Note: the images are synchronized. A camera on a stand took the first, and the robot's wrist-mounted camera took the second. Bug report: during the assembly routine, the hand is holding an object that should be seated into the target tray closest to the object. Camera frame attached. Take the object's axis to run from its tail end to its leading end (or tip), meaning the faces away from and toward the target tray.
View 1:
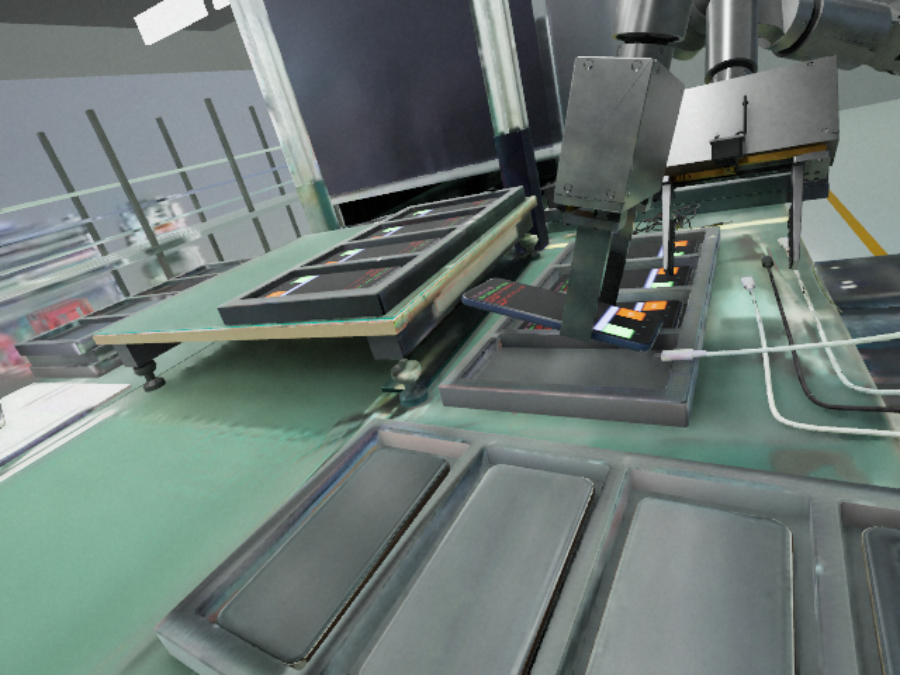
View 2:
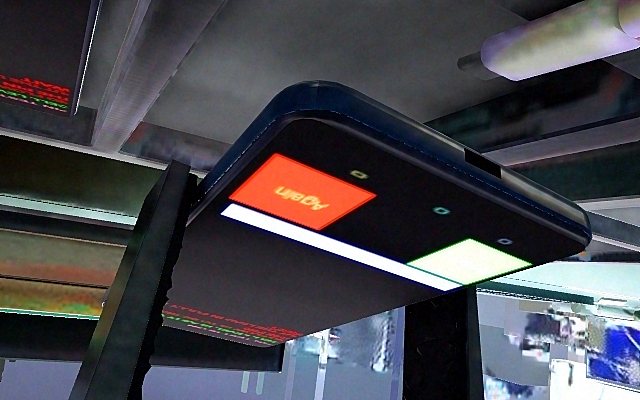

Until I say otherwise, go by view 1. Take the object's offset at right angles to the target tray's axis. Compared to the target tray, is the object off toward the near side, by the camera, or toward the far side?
Toward the far side, 2.3 mm.
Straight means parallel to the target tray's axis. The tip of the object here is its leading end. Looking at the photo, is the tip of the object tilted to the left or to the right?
To the left.
